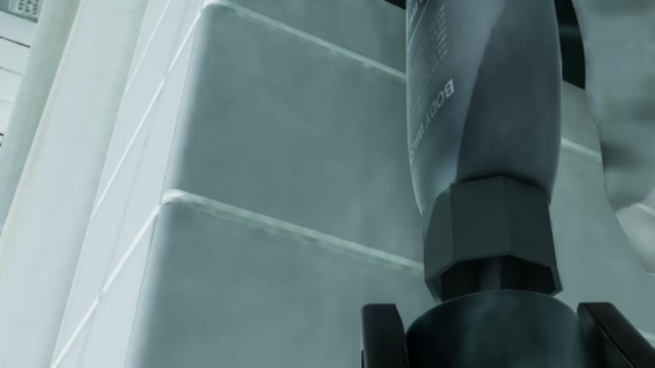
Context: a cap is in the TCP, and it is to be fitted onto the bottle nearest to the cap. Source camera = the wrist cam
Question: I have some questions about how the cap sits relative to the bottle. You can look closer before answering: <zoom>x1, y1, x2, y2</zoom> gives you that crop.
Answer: <zoom>315, 28, 655, 368</zoom>
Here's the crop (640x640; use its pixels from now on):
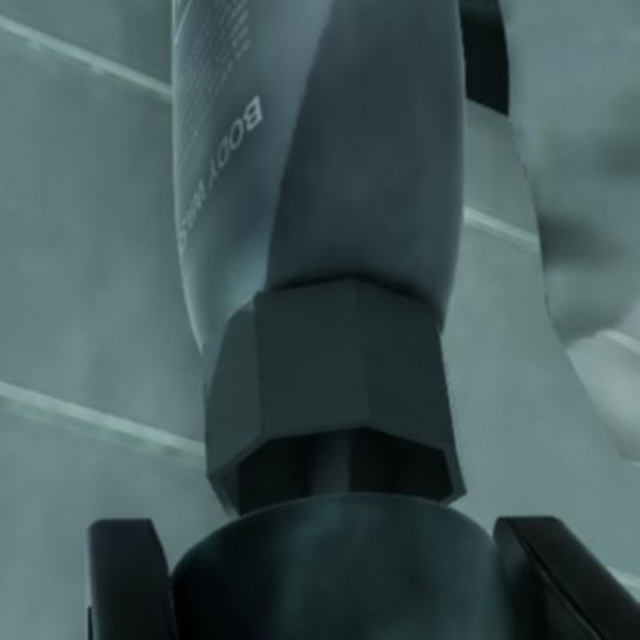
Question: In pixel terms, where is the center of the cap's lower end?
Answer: [329, 564]
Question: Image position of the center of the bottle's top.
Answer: [338, 486]
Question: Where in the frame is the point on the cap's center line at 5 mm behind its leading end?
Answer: [335, 607]
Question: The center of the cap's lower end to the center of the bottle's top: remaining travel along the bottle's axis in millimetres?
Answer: 14.8 mm
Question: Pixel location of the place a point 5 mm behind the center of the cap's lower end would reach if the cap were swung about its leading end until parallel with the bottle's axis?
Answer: [333, 607]
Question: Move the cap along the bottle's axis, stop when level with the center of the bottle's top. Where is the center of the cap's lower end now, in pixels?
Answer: [318, 446]
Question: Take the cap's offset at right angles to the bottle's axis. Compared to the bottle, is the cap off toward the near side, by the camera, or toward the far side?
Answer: Toward the near side, 10.1 mm.
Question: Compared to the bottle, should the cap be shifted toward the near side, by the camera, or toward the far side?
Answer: Toward the far side, 10.1 mm.
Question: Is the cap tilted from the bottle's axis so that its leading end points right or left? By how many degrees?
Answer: 3.3 deg left
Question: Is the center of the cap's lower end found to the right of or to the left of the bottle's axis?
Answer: left
